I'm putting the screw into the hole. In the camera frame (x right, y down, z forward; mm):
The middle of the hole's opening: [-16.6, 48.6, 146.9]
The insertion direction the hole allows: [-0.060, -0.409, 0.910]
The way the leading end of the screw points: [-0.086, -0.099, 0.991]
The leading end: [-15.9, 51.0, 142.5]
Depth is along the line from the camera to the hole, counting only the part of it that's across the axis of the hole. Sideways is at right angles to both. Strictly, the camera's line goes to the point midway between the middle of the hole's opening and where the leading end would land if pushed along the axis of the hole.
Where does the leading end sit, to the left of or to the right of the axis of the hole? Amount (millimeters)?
Right, 0.4 mm
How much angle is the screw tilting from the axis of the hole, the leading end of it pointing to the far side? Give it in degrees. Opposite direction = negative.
18.5
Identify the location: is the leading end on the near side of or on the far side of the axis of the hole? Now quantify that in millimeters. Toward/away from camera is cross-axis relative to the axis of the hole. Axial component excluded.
Far side, 0.4 mm
